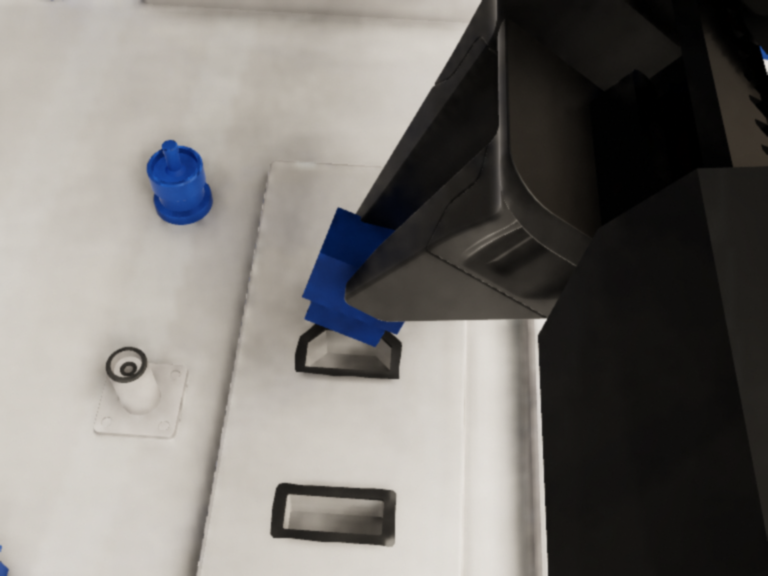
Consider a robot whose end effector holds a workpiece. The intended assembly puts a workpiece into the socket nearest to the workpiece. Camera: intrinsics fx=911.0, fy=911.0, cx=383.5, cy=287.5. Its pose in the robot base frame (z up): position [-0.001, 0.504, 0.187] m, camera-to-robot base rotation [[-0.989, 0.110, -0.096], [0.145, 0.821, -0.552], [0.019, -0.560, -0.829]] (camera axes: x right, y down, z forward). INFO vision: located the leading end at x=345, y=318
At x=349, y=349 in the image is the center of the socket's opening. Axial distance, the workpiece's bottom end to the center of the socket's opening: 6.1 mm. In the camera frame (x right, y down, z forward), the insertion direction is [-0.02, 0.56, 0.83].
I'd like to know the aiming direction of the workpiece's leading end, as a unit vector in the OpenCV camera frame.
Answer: [-0.29, 0.55, 0.79]
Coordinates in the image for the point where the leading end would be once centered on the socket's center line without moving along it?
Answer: x=348, y=334
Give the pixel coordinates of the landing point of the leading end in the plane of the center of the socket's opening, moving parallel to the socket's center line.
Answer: x=345, y=333
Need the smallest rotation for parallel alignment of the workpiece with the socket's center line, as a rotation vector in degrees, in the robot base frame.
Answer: [1, 16, 0]
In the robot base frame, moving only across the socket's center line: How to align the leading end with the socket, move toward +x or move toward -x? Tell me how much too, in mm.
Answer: 0.2 mm -x
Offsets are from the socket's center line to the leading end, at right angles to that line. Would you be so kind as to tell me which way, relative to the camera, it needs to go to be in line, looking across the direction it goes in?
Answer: Toward the camera
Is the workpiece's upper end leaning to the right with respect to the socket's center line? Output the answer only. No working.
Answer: Yes
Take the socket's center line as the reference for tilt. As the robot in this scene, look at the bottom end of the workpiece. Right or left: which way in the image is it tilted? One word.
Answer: left
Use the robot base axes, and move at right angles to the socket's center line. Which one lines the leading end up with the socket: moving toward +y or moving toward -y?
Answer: +y
